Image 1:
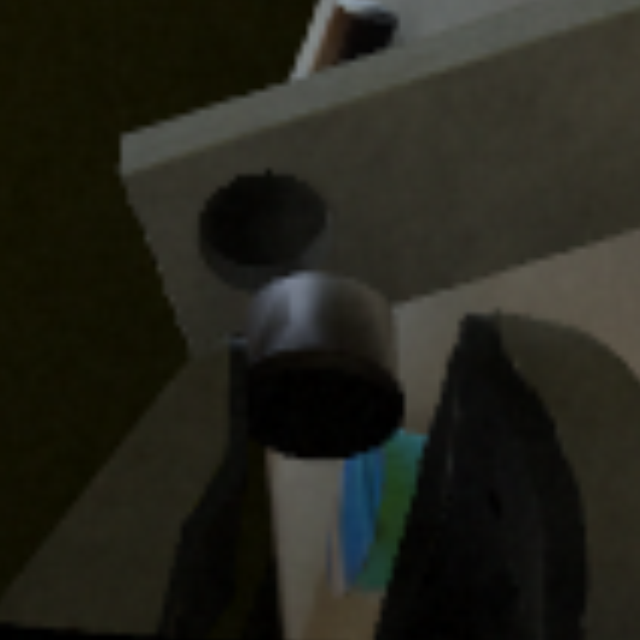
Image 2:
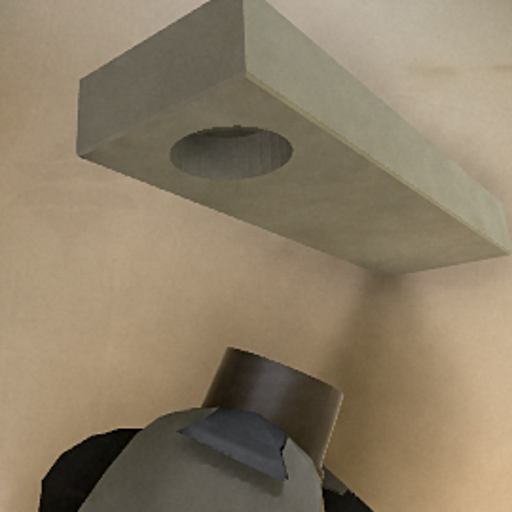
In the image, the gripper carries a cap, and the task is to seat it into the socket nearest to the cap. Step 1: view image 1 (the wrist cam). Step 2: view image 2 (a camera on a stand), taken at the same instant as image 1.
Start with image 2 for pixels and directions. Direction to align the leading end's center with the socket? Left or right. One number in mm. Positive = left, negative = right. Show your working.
Leading end at (283, 371), socket at (230, 155)
Gap along the axis ≈ 27.6 mm
Pushed straight in, it lands at (272, 159)
Its miss has a component of 41.6 px right
Scale that way ≈ 7.69 px/mm
Offset = 41.6 / 7.69 = 5.4 mm
Answer: 5.4
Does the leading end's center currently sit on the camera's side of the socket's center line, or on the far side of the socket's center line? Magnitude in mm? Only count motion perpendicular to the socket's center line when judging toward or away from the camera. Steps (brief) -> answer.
Image 2: leading end at (283, 371), socket at (230, 155)
Image 1: leading end at (320, 321), socket at (265, 233)
Let g be the gap along the axis, d the offset away from image 2's camera, and s the offset to the right in image 2
s ≈ 5.4 mm
In image 2 it looks 25.6 mm out along the axis: 0.9 g + 0.43 d - 0.02 s = 25.6
In image 1 it looks 4.0 mm across the axis (right is positive): 0.9 d + 0.43 s = 4.0
Solving: g = 27.7 mm, d = 1.9 mm
Answer: far side, 1.9 mm
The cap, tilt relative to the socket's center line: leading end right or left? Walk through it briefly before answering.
Leading end at (283, 371)
10 mm back along its center line: (253, 452)
If it were straight, that would be at (288, 459)
The difference has a component of 34.6 px left
At about 8.73 px/mm, that's 34.6 / 8.73 = 4.0 mm
Its back end leans asin(4.0 / 10) = 24° that way, so its leading end points right
Answer: right
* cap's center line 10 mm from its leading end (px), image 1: (317, 406)
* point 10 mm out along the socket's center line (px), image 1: (272, 275)
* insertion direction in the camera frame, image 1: [-0.05, -0.38, 0.92]
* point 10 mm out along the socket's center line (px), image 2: (233, 228)
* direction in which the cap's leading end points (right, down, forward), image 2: [0.38, -0.90, 0.21]
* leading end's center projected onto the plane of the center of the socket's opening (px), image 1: (295, 197)
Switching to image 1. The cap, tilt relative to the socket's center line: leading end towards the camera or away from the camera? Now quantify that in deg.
towards, 21°
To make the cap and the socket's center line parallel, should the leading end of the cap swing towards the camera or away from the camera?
away
